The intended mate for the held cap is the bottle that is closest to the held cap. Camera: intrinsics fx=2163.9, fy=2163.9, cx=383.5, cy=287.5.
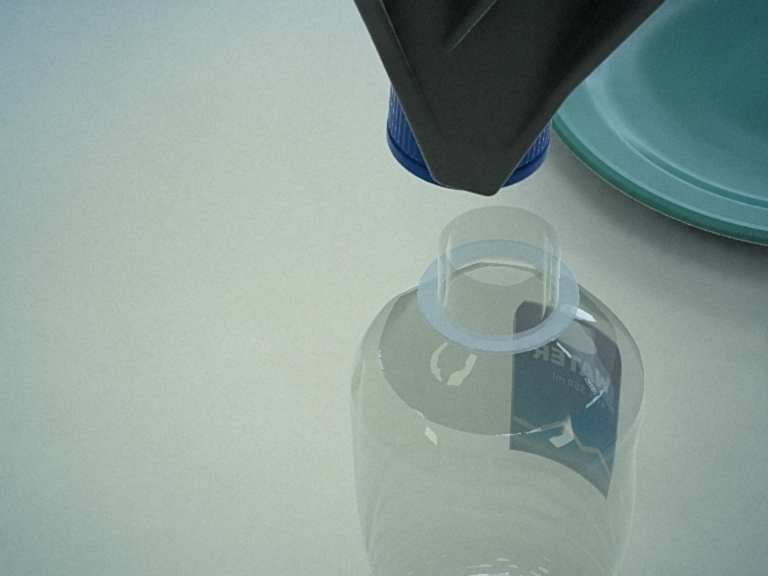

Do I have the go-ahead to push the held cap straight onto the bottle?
No. Swing the held cap's tail end 3.9° to the left, pivoting on its lower end. Move the held cap 6.2 mm to the right and 0.9 mm away from the viewer. Then slide it straight on.
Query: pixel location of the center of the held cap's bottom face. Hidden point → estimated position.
[467, 138]
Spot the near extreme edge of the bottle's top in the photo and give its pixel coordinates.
[499, 289]
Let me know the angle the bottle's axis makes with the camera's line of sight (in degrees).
47.0°
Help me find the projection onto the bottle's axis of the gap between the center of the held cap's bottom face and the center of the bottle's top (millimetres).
28.0 mm
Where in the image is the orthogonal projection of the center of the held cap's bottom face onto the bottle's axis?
[501, 135]
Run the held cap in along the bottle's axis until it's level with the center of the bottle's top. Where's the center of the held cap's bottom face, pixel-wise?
[467, 249]
